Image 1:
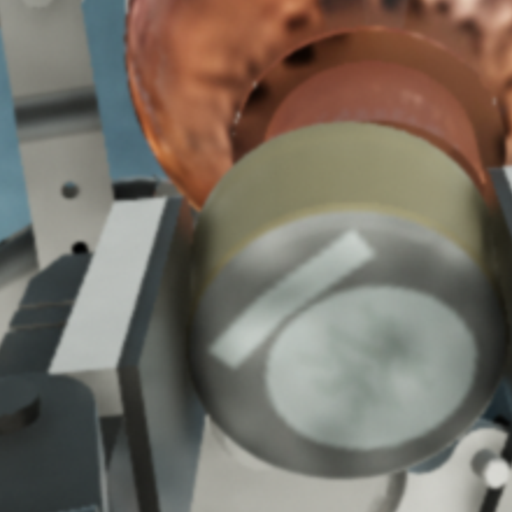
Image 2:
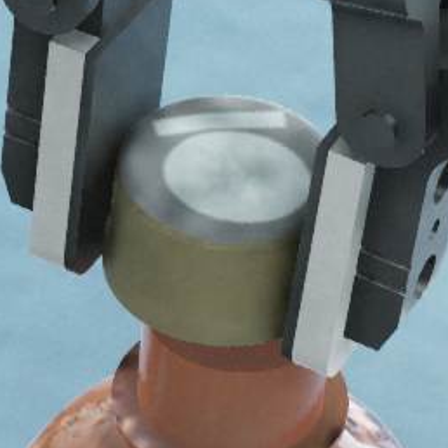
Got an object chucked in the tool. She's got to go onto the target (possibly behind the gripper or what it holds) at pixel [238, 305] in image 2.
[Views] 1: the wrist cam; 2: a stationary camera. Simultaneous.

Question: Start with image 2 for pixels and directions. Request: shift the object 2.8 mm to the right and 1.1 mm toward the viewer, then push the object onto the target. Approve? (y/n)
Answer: Yes. It's already straight, so go ahead.
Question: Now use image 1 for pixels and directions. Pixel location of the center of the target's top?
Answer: (374, 228)
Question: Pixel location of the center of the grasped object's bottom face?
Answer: (345, 259)
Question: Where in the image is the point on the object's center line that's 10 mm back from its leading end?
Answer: (347, 310)
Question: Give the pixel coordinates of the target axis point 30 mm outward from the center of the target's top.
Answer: (381, 394)
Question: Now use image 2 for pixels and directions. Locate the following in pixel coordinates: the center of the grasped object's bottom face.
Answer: (219, 265)
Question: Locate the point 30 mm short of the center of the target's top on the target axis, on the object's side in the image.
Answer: (251, 136)
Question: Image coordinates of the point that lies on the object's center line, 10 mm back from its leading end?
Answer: (225, 209)
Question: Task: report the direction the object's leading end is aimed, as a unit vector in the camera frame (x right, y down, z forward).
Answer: [-0.11, 0.73, 0.68]
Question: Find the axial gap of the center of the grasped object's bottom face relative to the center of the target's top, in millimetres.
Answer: 5.9
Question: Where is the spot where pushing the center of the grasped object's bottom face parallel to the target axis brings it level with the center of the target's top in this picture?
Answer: (217, 298)
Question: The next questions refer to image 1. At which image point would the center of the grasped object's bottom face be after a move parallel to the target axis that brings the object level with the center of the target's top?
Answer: (345, 231)
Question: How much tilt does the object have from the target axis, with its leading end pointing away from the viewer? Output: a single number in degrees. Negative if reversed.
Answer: 1
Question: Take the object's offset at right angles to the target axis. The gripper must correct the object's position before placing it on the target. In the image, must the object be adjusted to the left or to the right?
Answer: To the right
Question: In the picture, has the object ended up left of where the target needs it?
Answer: Yes
